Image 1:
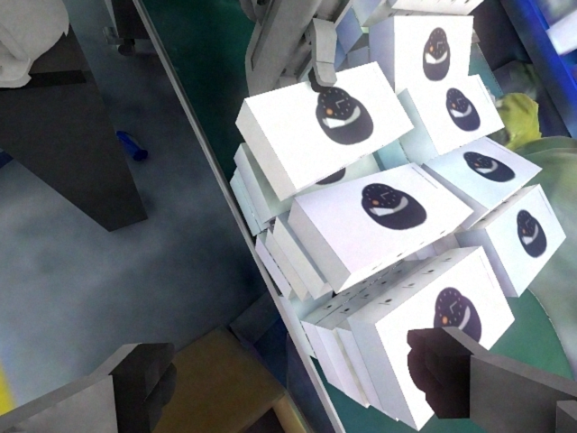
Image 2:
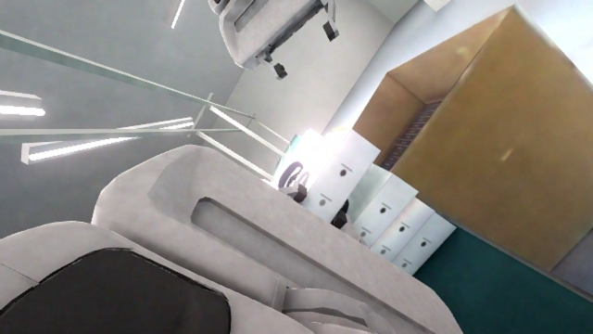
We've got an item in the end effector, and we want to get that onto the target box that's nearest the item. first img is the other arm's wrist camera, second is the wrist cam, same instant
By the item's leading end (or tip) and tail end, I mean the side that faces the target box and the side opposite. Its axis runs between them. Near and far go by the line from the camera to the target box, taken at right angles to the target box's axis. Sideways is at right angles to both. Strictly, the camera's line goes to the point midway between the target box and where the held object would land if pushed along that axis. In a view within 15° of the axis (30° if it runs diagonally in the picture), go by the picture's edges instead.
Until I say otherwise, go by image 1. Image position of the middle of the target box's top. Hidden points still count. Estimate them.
(320, 160)
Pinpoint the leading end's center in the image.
(323, 134)
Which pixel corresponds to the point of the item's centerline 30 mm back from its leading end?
(340, 117)
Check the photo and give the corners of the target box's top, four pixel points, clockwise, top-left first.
(240, 142), (355, 117), (382, 174), (272, 217)
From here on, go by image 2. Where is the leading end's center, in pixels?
(319, 209)
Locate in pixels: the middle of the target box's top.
(333, 217)
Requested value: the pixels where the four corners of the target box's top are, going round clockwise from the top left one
(361, 157), (393, 173), (297, 291), (296, 244)
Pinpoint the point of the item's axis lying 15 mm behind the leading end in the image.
(308, 202)
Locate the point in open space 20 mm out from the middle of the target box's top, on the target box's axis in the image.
(320, 209)
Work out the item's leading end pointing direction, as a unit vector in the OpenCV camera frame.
[0.82, 0.55, 0.15]
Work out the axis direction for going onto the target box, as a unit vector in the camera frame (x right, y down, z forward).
[0.83, 0.53, 0.15]
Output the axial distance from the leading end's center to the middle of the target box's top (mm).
27.8 mm
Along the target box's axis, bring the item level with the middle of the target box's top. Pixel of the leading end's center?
(339, 221)
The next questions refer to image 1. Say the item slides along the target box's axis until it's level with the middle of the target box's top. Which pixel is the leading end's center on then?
(310, 147)
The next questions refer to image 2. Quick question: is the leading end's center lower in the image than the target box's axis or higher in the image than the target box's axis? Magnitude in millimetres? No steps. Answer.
Lower, 0.7 mm
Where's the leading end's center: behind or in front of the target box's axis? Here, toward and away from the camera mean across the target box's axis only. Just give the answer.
In front
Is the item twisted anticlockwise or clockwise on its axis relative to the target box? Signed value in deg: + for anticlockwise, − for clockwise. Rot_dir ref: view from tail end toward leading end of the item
7
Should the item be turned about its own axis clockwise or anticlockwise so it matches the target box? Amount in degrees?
Clockwise, 7 degrees
